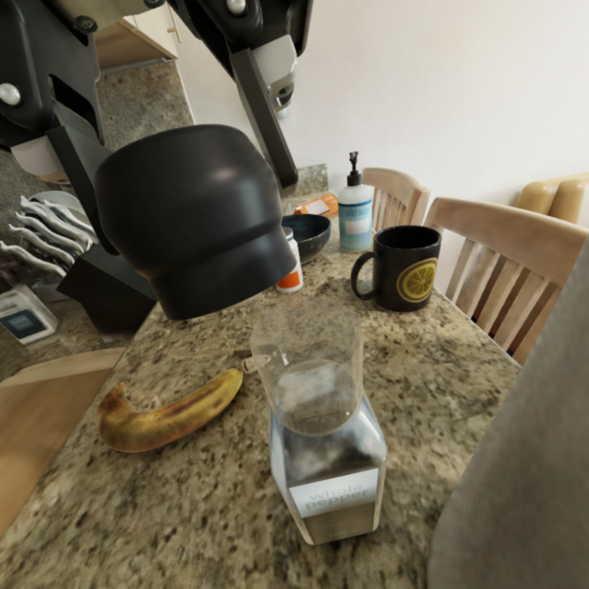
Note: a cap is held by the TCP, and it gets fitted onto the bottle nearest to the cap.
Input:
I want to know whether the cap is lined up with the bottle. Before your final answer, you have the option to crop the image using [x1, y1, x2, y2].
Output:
[70, 140, 400, 470]
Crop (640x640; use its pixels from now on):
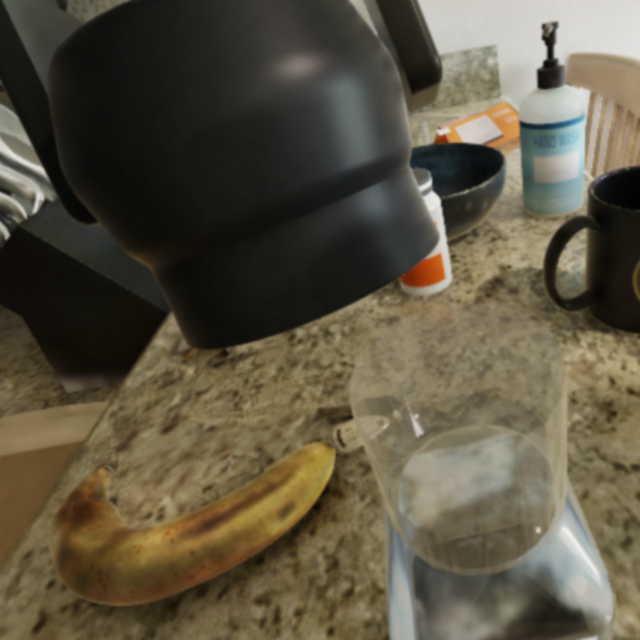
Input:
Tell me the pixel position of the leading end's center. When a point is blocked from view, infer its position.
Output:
[318, 280]
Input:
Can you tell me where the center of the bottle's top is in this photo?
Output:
[454, 364]
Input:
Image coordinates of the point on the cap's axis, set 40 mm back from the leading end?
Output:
[211, 49]
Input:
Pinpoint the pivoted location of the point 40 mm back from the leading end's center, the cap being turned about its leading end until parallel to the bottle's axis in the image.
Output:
[232, 33]
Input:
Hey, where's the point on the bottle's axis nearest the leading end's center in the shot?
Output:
[437, 269]
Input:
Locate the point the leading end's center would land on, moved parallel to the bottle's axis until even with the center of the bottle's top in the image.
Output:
[349, 370]
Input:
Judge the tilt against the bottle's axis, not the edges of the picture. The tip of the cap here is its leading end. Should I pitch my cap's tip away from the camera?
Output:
Yes.
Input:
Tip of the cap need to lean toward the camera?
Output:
No
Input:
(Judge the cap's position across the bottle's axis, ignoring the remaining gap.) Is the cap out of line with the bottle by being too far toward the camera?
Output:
No
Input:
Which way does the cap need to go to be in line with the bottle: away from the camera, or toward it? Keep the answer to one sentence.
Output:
It needs to go toward the camera.
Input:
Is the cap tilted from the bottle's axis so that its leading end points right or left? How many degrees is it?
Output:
right, 8 degrees
